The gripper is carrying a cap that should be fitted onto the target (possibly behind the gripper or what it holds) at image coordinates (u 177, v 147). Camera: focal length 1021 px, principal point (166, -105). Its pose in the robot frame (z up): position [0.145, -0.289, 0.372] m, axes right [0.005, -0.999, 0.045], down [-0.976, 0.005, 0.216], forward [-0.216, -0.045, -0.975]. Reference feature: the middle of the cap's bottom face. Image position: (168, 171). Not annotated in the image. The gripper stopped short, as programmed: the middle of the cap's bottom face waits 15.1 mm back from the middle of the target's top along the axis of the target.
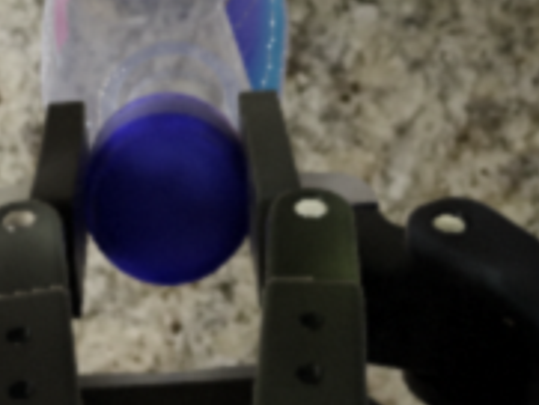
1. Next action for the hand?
Swing the cap's back end 14 degrees to the far side, pivoting on its leading end. Shift the cap 2 mm right and 3 mm to the far side. Then slide it straight on.
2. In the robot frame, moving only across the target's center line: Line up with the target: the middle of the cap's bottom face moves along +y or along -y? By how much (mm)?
3 mm -y
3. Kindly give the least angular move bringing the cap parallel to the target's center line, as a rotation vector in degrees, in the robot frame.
[2, -14, 0]
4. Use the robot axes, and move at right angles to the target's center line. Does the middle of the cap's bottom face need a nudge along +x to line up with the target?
No
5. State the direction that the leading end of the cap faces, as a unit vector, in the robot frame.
[-0.24, -0.04, -0.97]
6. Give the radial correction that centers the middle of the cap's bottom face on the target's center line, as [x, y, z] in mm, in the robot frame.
[-2.5, -2.7, 0.0]
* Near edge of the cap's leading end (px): (159, 91)
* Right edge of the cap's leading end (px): (247, 162)
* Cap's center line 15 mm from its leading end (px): (168, 192)
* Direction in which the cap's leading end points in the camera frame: [-0.01, 0.02, 1.00]
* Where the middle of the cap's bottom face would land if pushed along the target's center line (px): (164, 136)
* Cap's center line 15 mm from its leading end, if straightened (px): (171, 212)
